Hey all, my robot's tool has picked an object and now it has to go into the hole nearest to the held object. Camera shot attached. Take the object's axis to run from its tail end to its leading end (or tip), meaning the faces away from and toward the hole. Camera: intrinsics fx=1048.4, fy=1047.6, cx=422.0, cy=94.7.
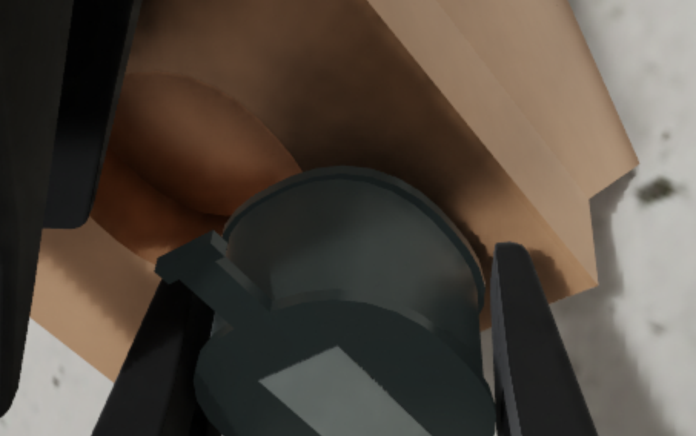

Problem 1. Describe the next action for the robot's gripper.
Tilt the object's tail end 3° to the left, pivoting on its leading end. Move the object 22.8 mm to the left and 0.7 mm nearer to the camera. Then guide it straight in.
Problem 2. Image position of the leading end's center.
(354, 269)
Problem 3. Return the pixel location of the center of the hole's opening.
(184, 183)
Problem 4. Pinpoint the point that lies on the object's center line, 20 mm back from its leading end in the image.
(348, 406)
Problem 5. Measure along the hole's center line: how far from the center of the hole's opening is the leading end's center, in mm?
7.6 mm
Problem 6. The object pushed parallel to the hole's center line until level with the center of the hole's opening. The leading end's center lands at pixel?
(360, 226)
